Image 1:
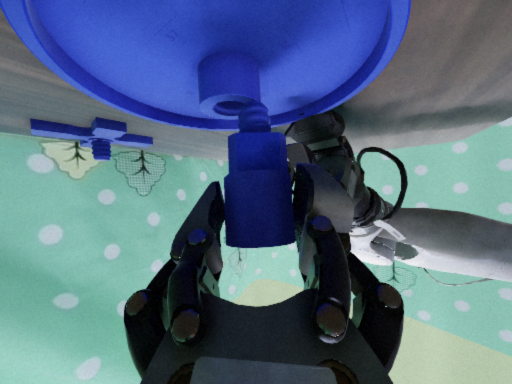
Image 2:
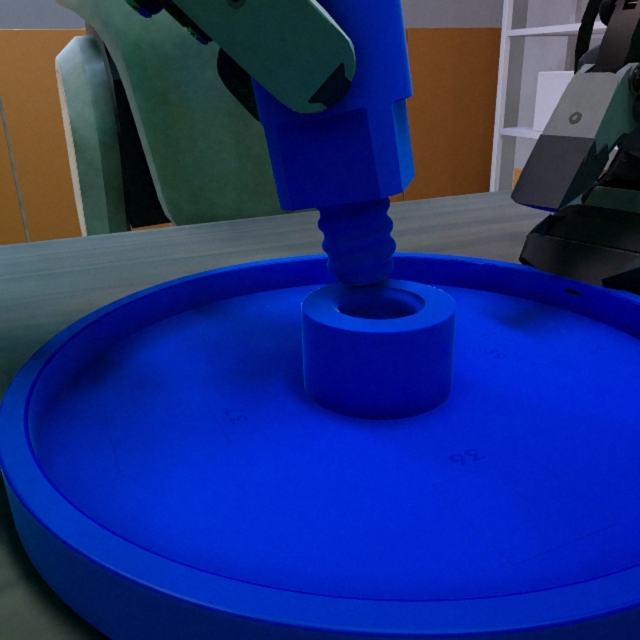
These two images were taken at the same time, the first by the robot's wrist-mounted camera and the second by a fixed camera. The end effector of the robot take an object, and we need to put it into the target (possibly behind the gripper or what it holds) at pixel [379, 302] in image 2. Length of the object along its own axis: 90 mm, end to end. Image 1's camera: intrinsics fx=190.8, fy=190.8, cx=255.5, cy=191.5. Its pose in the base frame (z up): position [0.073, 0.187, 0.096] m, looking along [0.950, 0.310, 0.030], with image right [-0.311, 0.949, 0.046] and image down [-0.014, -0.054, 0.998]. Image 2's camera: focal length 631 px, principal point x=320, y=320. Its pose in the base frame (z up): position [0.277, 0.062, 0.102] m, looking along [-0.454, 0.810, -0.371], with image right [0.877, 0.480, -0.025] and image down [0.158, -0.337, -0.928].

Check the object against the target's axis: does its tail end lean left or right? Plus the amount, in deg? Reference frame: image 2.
9° left

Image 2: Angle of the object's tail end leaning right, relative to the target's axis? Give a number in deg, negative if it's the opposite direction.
-9

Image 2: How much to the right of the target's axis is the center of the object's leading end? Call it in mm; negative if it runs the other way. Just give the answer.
-4.1

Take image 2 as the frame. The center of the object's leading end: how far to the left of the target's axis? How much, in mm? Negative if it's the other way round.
4.1

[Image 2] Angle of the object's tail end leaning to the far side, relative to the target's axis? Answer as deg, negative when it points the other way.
1

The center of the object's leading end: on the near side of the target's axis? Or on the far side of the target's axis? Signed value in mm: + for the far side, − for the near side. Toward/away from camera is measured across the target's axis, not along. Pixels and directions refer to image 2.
16.5

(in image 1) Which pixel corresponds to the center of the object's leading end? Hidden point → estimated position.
x=253, y=107

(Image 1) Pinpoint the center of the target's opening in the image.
x=231, y=109

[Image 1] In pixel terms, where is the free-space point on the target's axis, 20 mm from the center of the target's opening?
x=232, y=137

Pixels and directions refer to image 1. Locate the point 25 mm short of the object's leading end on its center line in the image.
x=255, y=142

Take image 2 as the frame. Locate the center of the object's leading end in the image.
x=365, y=276

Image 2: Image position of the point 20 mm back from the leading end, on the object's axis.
x=354, y=212

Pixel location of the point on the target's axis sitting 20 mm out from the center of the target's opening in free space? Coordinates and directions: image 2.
x=379, y=232

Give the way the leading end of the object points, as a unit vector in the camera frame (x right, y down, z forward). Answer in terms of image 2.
[0.18, 0.92, 0.33]

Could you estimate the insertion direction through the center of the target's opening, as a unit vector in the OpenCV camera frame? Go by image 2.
[0.02, 0.93, 0.37]

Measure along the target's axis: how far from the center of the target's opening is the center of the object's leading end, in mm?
2.1 mm

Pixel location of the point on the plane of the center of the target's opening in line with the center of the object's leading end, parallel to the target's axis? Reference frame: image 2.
x=365, y=283

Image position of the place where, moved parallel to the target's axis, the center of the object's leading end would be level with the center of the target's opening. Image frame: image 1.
x=253, y=104

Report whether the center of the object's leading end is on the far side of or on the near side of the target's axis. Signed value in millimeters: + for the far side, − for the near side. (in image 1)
-6.6

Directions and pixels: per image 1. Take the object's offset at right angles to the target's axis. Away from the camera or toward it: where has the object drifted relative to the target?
Toward it
